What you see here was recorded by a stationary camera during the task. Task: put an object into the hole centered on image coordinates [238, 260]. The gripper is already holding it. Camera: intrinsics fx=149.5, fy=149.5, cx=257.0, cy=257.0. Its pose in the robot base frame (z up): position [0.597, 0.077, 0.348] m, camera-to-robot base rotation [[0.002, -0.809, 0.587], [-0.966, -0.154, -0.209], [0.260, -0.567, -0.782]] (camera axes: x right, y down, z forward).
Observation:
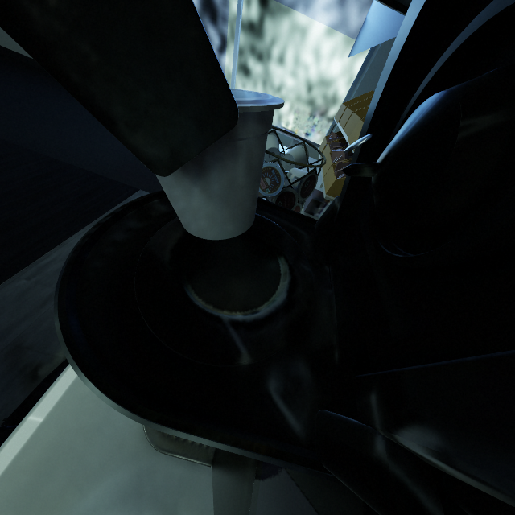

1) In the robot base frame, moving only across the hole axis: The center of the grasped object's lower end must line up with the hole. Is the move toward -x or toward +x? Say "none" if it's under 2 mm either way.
-x
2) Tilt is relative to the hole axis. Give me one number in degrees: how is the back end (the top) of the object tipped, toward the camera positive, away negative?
-3°
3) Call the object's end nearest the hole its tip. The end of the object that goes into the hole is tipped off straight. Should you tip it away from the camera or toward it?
away
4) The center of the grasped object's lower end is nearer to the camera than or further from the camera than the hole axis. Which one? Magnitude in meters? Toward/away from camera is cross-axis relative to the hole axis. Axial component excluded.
0.0210 m further
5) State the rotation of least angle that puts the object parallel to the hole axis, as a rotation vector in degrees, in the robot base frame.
[12, -3, 0]
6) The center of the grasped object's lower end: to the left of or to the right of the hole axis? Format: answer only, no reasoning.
Left
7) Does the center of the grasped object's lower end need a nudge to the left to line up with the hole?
No
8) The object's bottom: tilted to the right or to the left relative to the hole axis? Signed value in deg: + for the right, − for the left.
12
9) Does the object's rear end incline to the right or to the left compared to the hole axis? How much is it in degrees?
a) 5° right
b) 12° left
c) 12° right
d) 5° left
b
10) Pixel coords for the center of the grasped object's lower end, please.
[219, 216]
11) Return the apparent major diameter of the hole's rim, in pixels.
112
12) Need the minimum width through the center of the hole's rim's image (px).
94
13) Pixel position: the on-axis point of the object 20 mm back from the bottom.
[213, 176]
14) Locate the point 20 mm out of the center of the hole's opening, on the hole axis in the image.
[246, 232]
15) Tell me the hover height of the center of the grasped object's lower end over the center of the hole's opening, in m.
0.0072
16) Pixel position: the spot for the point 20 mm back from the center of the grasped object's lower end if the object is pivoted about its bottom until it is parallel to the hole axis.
[222, 179]
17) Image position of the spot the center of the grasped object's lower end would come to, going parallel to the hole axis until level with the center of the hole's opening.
[218, 226]
